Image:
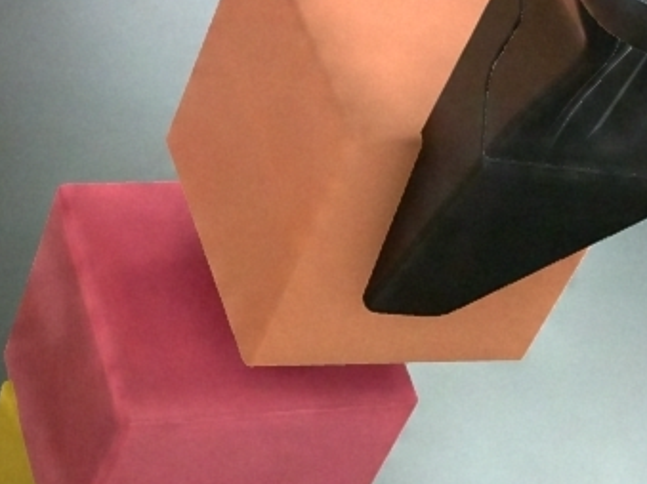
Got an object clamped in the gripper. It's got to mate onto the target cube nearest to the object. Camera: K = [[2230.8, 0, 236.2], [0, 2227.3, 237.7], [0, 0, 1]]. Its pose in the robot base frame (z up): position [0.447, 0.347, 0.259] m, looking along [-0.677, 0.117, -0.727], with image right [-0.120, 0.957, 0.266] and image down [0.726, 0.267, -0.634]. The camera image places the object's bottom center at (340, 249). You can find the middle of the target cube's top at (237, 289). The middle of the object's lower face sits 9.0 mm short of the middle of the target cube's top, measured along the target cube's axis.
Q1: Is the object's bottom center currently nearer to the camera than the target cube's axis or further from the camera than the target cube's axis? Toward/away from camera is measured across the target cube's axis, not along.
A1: further

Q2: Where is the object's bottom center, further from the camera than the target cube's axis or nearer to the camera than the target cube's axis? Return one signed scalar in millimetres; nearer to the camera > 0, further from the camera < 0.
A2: -4.2

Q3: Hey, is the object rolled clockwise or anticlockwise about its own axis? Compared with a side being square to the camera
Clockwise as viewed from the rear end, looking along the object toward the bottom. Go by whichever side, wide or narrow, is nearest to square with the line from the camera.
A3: anticlockwise

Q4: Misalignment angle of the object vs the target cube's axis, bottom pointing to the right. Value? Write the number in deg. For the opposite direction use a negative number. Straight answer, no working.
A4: 0

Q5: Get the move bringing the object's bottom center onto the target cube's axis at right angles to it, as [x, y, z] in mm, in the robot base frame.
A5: [2.2, -9.6, 0.0]

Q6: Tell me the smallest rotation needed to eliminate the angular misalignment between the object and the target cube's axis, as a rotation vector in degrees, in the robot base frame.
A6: [1, 4, 0]

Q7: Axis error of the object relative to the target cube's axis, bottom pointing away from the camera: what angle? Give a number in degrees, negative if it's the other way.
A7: -4

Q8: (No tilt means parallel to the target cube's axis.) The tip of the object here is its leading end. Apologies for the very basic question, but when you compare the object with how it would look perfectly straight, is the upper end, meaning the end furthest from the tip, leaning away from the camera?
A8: Yes

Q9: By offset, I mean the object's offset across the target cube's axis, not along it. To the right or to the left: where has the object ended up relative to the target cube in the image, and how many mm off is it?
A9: To the right, 8.9 mm

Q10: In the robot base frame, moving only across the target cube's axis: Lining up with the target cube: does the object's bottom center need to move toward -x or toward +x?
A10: +x

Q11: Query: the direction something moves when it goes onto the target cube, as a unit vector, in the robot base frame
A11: [0.00, 0.00, -1.00]

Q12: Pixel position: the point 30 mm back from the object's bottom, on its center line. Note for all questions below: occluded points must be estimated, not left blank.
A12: (432, 59)

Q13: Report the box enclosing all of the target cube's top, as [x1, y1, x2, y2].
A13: [54, 172, 425, 424]

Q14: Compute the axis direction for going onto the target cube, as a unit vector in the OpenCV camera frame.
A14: [-0.27, 0.63, 0.73]

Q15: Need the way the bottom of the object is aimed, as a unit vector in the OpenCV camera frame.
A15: [-0.30, 0.68, 0.67]

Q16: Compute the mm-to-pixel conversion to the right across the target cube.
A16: 8.5

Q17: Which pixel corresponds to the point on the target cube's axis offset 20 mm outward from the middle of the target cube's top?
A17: (285, 178)

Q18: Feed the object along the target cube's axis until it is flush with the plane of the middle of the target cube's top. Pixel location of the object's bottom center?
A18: (317, 297)
